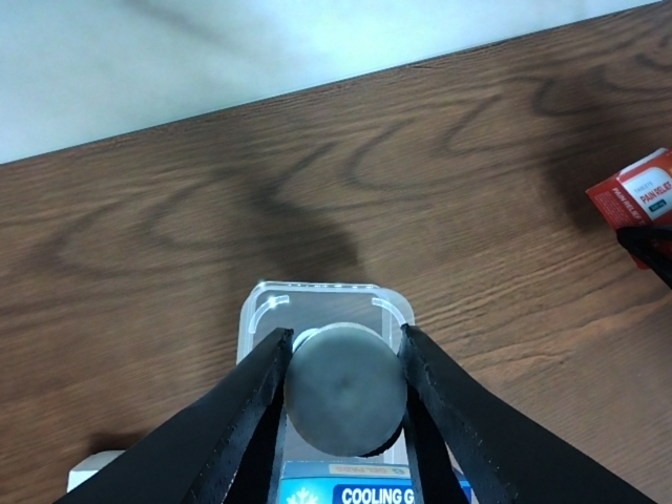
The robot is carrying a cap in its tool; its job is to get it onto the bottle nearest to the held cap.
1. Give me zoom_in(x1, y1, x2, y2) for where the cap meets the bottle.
zoom_in(240, 174, 570, 504)
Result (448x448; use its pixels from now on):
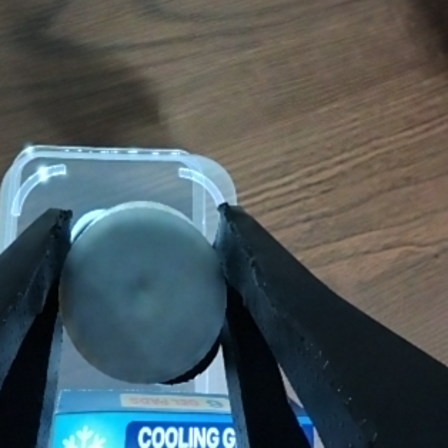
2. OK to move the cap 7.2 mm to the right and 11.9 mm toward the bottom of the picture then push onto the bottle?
Not yet. Tilt the cap's rear end 8° to the right, pivoting on its leading end. Then make that move, and guide it straight on.
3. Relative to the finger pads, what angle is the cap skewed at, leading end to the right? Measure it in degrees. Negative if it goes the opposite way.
1
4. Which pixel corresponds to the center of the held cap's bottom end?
[142, 275]
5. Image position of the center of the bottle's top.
[170, 325]
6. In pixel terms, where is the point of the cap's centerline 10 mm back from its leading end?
[142, 287]
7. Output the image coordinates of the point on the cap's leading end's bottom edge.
[142, 353]
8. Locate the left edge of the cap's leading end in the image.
[69, 274]
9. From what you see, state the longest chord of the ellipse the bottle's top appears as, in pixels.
122
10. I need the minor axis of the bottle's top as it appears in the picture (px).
111
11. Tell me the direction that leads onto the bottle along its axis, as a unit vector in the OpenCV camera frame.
[-0.11, 0.18, 0.98]
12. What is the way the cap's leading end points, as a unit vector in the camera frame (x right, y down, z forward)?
[0.03, 0.15, 0.99]
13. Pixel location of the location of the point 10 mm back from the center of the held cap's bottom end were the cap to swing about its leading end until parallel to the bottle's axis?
[149, 285]
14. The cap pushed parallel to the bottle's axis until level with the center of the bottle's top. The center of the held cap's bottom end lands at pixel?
[138, 269]
